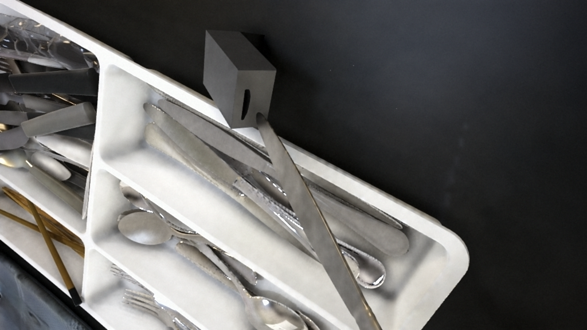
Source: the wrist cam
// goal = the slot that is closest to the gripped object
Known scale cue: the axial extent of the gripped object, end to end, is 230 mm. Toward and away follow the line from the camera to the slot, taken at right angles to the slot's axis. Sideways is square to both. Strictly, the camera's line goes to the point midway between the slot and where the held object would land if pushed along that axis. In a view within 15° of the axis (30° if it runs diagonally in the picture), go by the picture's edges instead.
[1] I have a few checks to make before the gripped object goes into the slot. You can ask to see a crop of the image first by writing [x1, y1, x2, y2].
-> [200, 70, 330, 200]
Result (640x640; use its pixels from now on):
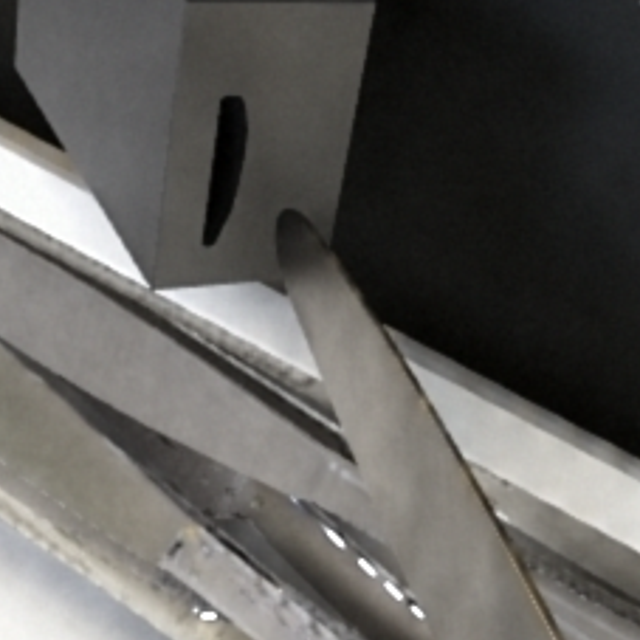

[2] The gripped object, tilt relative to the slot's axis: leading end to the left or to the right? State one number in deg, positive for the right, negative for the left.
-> 4.8

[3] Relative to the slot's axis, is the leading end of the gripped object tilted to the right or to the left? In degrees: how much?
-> 4.8° right

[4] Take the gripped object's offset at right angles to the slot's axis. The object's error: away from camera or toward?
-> Away from the camera.

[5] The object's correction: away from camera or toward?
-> Toward the camera.
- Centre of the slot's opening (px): x=226, y=173
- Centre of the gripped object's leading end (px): x=279, y=222
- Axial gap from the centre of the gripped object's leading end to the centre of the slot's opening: 2.4 mm
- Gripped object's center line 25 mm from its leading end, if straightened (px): x=374, y=351
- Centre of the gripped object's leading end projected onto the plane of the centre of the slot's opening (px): x=271, y=211
